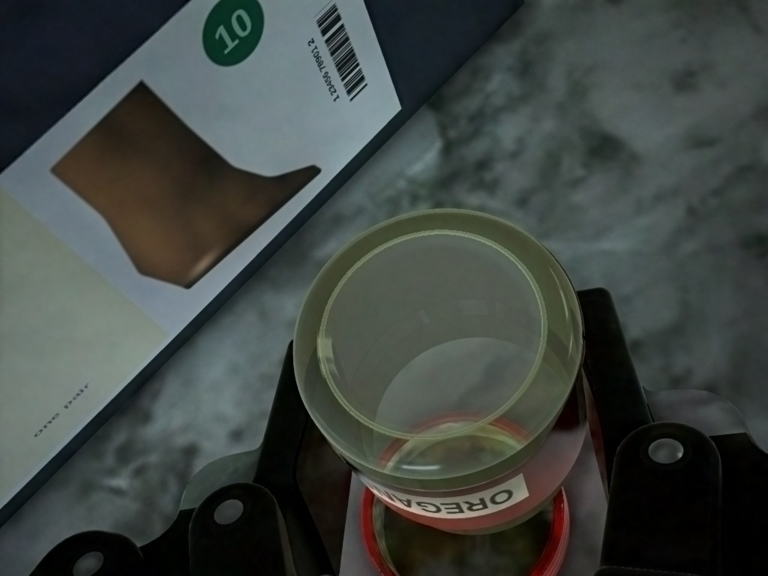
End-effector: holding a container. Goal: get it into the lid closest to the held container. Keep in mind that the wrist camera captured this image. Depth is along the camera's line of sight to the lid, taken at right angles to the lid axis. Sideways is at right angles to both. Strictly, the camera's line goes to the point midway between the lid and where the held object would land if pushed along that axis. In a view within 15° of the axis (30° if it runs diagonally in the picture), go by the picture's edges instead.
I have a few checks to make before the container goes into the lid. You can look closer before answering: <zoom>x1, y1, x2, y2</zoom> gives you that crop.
<zoom>240, 106, 710, 576</zoom>
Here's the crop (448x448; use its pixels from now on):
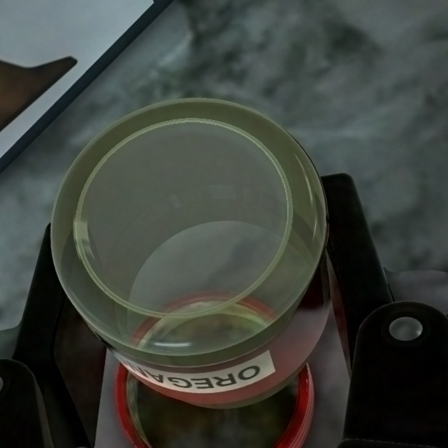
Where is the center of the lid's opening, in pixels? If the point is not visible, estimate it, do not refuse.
(209, 382)
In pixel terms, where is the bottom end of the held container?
(221, 310)
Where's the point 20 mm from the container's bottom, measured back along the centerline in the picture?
(207, 275)
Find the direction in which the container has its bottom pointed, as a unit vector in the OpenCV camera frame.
[0.22, 0.46, 0.86]
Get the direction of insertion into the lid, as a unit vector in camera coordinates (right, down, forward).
[0.25, 0.46, 0.85]
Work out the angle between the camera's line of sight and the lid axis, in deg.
17
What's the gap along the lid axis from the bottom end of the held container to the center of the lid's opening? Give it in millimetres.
21.1 mm
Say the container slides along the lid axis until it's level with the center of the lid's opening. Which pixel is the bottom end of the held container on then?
(237, 340)
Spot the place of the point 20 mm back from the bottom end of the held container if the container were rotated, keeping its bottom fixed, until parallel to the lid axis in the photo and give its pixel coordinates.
(204, 275)
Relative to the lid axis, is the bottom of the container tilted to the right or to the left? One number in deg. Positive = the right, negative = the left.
-1
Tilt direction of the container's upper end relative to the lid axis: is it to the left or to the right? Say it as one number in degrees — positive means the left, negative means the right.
-1
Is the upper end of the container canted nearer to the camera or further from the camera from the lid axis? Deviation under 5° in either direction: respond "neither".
neither
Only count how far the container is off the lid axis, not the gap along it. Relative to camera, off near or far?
Far
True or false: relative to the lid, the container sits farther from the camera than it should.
True
